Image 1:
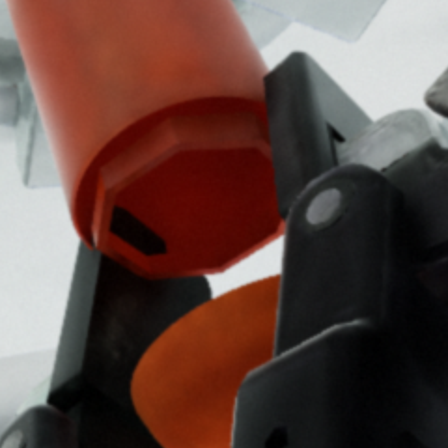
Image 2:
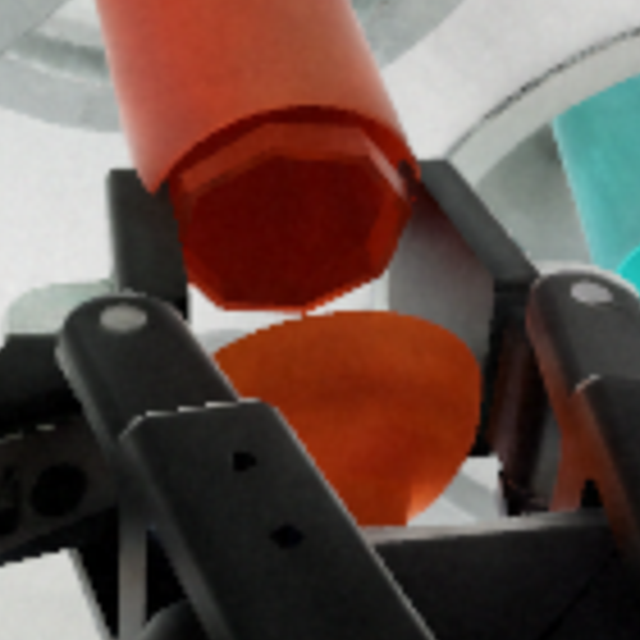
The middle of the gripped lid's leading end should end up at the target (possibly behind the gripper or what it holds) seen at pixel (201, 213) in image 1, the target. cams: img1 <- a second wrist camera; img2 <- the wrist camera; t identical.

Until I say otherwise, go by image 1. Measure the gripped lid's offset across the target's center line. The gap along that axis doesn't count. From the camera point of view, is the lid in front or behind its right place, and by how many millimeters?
Behind, 2.8 mm
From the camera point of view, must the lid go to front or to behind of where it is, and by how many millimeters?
To front, 2.8 mm
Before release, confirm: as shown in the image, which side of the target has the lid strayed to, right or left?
Right
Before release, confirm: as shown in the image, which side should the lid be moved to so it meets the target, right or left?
Left
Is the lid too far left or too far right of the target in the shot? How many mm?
Right, 2.7 mm
